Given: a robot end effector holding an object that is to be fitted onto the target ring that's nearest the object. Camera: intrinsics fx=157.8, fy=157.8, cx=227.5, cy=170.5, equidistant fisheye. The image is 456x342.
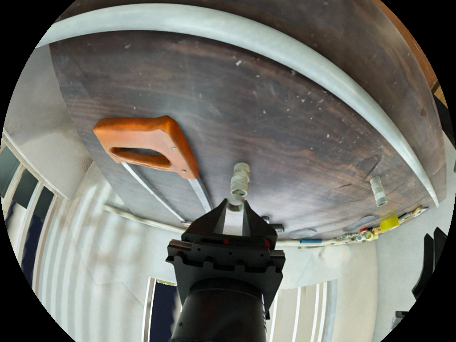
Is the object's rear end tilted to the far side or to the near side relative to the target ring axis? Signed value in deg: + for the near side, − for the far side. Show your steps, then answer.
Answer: If it were straight, the object would be seen about 65° from end-on
It's seen about 43° from end-on
Its rear end leans 65 - 43 = 22° to the near side, so its leading end points to the far side
So: 22

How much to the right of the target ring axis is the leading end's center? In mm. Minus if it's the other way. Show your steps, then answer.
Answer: Leading end at (236,200), target ring at (238,193)
Gap along the axis ≈ 9.9 mm
Pushed straight on, it lands at (236,193)
Its miss has a component of 2.2 px left
Scale that way ≈ 0.81 px/mm
Offset = 2.2 / 0.81 = 2.7 mm
So: -2.7

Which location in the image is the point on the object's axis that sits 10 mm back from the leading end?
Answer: (235,206)

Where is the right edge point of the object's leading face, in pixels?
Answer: (244,201)

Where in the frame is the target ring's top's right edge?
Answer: (247,193)

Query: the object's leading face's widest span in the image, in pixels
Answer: 18

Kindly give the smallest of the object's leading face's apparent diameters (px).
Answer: 13

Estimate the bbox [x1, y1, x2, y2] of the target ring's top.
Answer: [230, 189, 247, 196]

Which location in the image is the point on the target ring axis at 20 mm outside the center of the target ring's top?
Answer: (237,208)

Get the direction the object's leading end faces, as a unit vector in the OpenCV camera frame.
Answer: [0.10, -0.53, 0.84]
